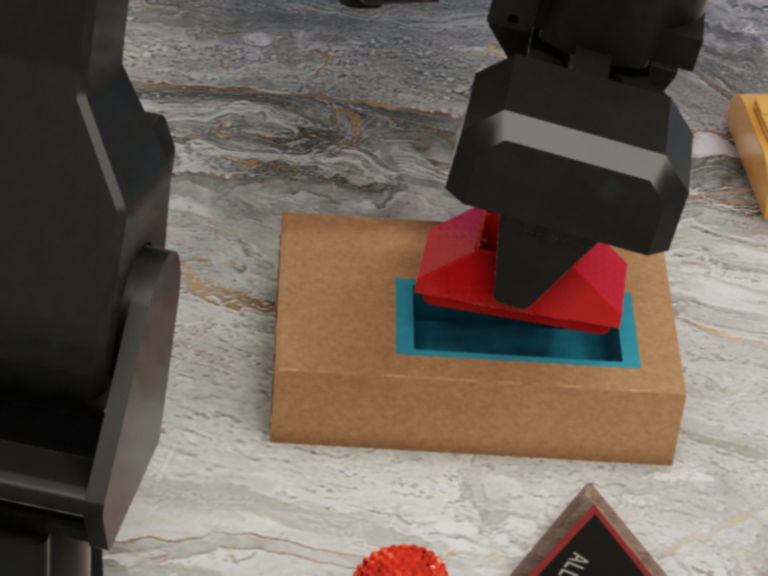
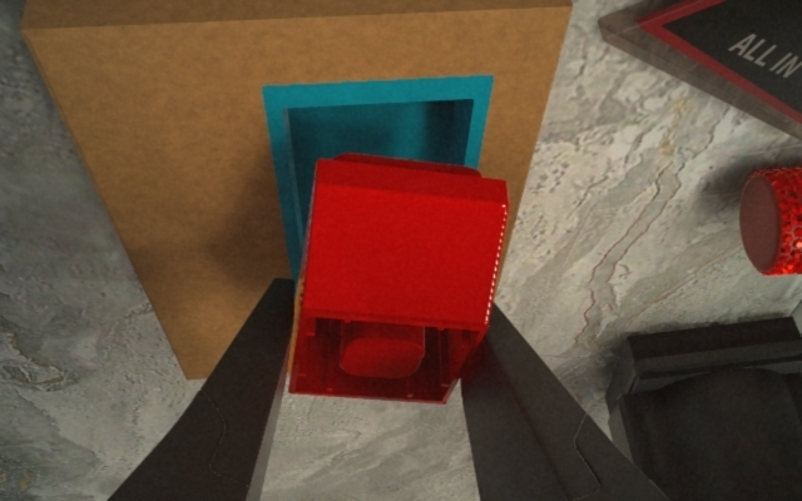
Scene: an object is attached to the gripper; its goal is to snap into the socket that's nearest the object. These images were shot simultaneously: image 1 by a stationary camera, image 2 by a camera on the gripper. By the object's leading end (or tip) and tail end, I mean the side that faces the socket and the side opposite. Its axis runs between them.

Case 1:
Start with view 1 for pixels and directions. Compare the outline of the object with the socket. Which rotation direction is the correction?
Counterclockwise

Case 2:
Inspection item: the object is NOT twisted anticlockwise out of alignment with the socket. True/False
True

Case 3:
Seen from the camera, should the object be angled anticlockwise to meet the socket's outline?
Yes

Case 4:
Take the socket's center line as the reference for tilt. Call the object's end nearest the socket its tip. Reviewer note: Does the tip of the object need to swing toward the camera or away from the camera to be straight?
The tip needs to swing 5.5° away from the camera.
